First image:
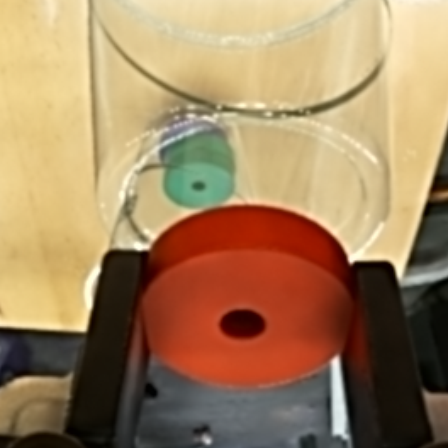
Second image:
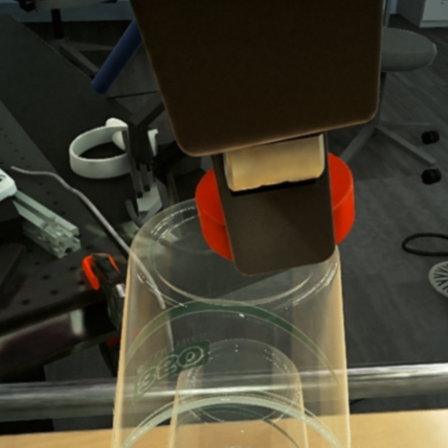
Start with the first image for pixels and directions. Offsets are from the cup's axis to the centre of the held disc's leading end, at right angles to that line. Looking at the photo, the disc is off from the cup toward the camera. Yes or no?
No

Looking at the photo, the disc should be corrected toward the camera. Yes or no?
Yes

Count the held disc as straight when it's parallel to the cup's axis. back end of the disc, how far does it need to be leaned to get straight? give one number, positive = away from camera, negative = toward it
+9°

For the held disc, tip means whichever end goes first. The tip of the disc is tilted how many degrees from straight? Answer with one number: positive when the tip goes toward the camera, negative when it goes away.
-9°
